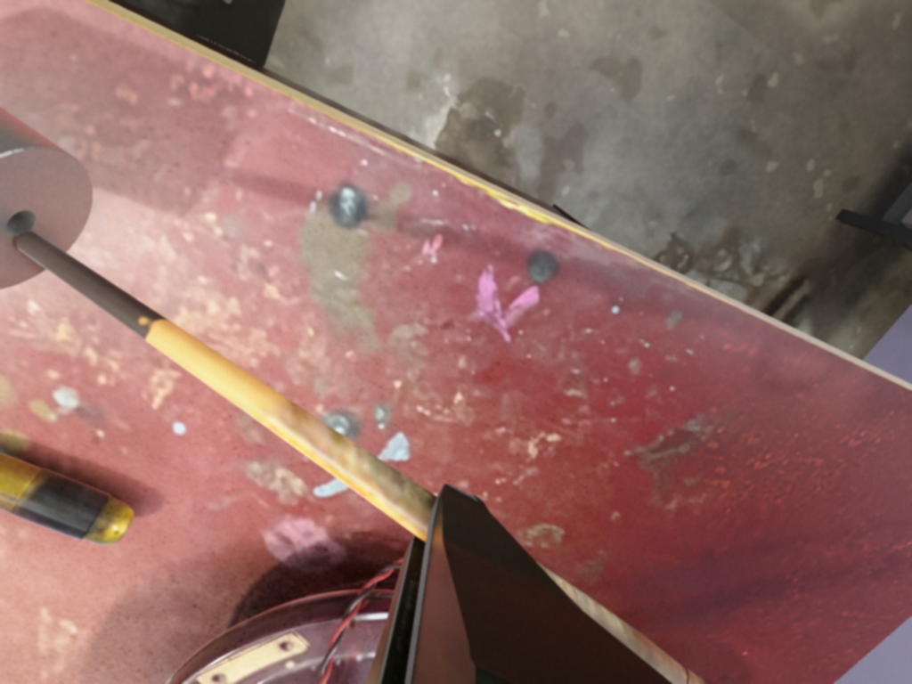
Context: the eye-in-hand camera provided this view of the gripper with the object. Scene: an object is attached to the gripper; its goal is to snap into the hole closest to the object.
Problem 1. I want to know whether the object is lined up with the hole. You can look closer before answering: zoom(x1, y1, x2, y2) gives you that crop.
zoom(0, 170, 160, 330)
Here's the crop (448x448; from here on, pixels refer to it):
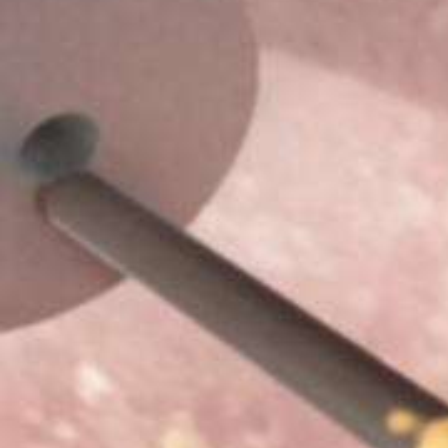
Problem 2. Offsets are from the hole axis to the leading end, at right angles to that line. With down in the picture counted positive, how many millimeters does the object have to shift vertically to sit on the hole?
-3 mm
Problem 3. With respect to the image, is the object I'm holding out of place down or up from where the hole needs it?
down
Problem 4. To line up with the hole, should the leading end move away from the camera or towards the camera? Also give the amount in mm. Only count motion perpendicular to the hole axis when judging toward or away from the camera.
Towards, 3 mm
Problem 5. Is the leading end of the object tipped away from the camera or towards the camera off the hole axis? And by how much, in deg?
Away, 7 degrees
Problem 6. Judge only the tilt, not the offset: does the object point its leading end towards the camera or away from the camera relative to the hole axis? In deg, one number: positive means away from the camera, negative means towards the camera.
+7
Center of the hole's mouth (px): [59, 148]
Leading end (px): [66, 190]
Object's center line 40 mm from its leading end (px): [356, 391]
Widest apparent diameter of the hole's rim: 90 px
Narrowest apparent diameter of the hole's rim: 60 px
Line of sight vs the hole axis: 54 degrees
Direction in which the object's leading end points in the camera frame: [-0.83, -0.54, 0.10]
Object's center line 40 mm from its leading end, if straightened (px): [378, 403]
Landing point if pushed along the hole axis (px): [56, 183]
